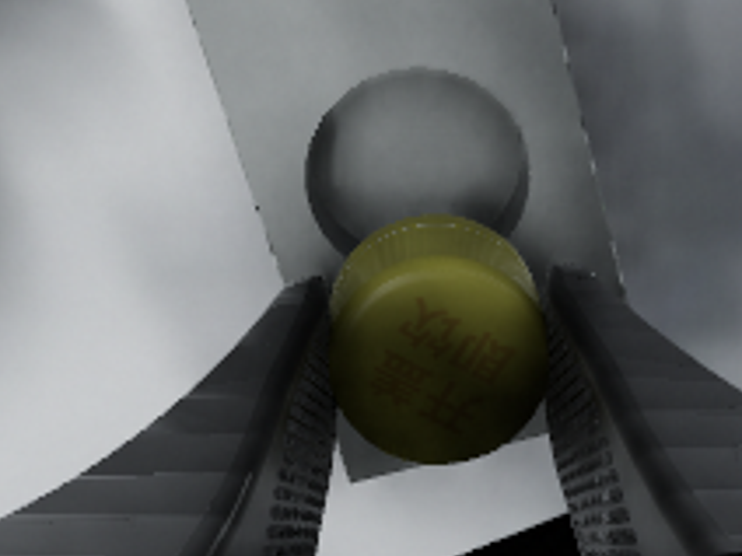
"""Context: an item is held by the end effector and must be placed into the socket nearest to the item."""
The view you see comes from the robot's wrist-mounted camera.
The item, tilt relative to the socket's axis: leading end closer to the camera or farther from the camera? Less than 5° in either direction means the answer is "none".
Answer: none

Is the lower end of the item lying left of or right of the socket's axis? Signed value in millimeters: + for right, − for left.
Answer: 0.8

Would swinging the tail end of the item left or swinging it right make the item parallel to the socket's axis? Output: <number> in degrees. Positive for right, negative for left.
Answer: -1

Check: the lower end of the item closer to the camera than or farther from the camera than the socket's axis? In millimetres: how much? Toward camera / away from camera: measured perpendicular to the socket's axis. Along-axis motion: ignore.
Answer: 19.4 mm farther
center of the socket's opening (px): (417, 178)
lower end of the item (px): (433, 311)
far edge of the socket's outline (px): (425, 281)
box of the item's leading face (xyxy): [330, 212, 536, 405]
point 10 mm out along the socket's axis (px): (419, 201)
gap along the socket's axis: 5.2 mm
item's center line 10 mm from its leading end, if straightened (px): (436, 345)
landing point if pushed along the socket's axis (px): (432, 294)
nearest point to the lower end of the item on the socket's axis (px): (418, 189)
